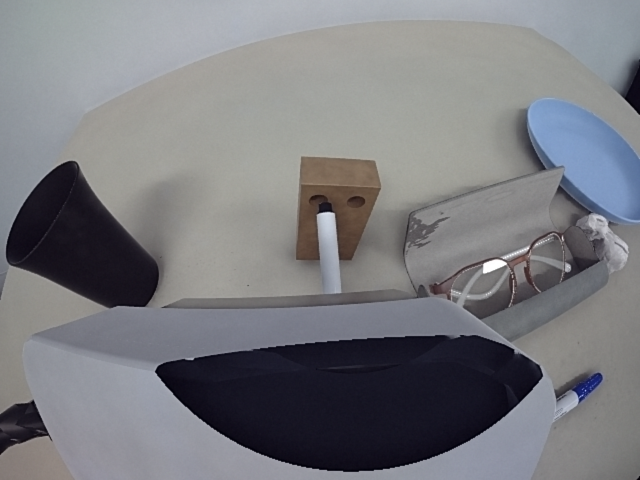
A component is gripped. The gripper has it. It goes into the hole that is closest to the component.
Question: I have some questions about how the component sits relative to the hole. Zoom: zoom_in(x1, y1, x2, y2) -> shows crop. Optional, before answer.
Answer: zoom_in(260, 180, 360, 280)
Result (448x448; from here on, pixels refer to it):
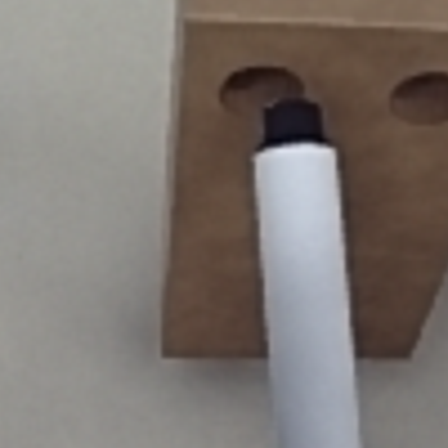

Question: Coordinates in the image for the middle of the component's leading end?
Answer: (290,107)

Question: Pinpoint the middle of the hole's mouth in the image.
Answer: (261,93)

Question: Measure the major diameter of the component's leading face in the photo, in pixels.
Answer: 64 px

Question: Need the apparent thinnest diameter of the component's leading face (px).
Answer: 18 px

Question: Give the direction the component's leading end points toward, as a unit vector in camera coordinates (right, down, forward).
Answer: [-0.08, -0.98, 0.17]

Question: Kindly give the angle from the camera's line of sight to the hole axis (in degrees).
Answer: 51 deg

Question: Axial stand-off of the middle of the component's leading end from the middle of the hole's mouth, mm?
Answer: 3.9 mm

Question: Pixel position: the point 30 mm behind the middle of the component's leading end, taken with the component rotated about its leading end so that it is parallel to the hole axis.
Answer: (306,336)

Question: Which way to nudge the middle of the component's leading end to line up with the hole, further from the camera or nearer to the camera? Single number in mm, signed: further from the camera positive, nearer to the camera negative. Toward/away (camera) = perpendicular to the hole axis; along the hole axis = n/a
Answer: 2.0

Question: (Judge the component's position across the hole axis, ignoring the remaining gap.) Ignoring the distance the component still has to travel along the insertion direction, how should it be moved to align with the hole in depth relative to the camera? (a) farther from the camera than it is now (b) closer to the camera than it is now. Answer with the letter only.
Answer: a

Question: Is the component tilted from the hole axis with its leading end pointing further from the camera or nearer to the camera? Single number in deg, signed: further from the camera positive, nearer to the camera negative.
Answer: -22

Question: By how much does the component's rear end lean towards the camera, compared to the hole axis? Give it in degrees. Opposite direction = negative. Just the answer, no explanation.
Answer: -22

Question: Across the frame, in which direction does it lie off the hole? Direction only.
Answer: right

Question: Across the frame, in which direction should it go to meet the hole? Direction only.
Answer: left
